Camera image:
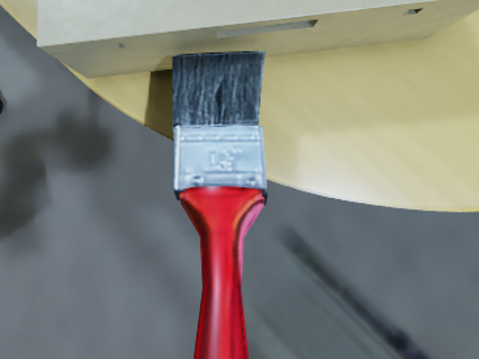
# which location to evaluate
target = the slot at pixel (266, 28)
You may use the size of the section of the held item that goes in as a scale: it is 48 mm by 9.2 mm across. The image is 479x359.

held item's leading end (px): (218, 57)
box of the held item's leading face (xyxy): [172, 50, 265, 64]
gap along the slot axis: 8 mm
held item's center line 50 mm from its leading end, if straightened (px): (232, 157)
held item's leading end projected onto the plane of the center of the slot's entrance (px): (217, 43)
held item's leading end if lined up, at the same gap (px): (269, 43)
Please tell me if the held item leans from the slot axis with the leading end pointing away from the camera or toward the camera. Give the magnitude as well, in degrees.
away, 23°
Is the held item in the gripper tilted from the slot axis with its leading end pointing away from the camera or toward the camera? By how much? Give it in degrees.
away, 23°
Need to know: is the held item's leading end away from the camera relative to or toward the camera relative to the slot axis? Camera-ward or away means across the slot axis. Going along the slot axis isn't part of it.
away
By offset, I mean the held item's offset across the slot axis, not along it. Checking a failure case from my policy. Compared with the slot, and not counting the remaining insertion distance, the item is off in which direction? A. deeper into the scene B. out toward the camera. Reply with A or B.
A
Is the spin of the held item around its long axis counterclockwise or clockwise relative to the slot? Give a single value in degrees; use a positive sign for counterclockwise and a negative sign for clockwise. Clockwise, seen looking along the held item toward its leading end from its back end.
2
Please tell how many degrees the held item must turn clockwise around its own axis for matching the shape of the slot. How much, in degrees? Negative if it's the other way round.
2
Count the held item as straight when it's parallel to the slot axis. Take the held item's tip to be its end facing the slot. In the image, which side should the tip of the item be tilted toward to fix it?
Left
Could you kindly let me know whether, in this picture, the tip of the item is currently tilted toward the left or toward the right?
The tip is tilted toward the right.
